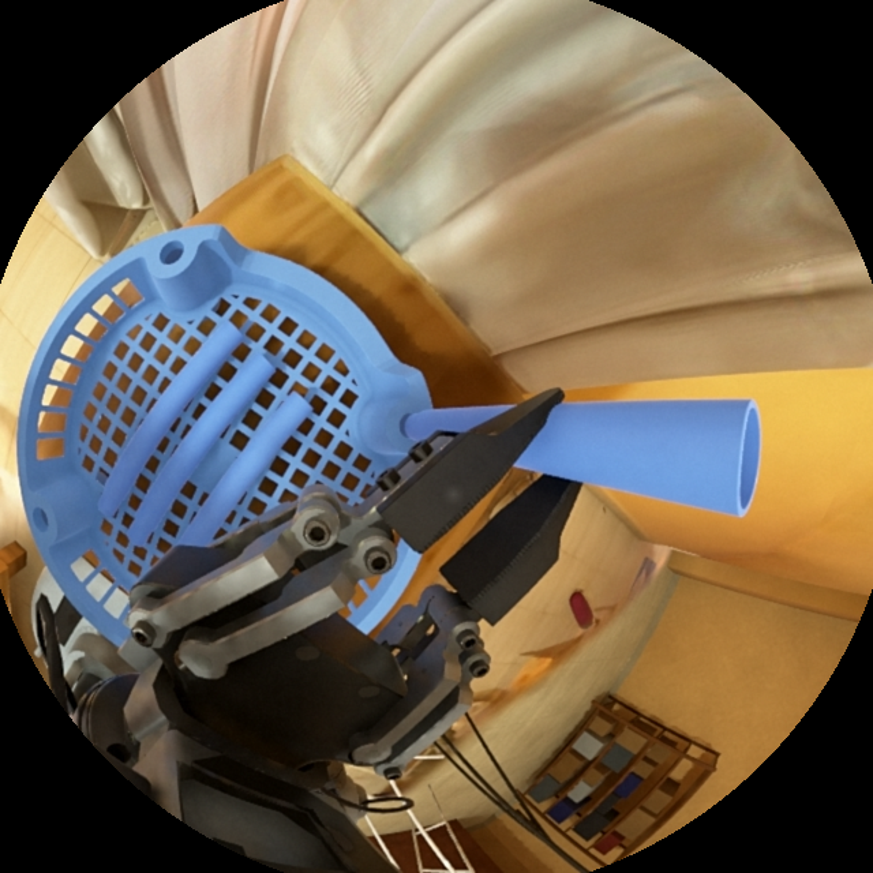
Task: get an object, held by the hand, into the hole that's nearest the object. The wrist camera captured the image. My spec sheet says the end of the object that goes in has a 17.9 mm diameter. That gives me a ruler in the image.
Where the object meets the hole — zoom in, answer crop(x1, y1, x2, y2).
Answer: crop(330, 380, 470, 520)
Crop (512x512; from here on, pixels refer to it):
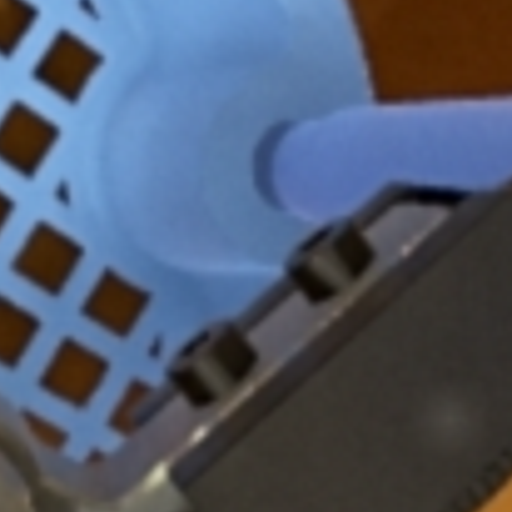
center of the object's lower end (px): (318, 170)
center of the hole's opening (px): (298, 166)
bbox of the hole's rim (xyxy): [252, 117, 342, 216]
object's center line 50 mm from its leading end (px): (432, 180)
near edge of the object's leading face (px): (270, 167)
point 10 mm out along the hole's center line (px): (319, 168)
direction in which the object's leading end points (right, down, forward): [-0.37, -0.06, 0.93]
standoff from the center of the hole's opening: 13.4 mm
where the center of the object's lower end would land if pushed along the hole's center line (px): (289, 168)
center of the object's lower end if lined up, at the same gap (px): (327, 168)
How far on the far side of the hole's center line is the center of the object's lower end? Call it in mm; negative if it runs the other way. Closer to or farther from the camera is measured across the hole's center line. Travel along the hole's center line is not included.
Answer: -1.7
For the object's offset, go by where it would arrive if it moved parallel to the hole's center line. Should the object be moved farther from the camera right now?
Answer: Yes
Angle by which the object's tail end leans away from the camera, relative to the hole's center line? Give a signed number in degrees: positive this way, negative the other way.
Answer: -6
